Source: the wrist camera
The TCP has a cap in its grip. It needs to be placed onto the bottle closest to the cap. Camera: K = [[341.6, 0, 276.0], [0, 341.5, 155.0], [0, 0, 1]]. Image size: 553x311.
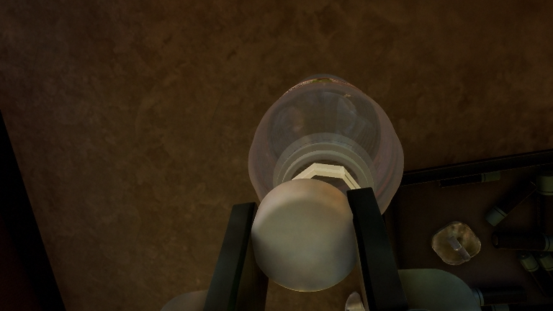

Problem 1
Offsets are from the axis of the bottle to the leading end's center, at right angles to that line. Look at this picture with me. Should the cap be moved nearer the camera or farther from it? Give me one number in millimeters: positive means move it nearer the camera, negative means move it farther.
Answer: +3.0 mm
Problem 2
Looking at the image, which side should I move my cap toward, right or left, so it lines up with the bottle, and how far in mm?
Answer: Right, 5.0 mm
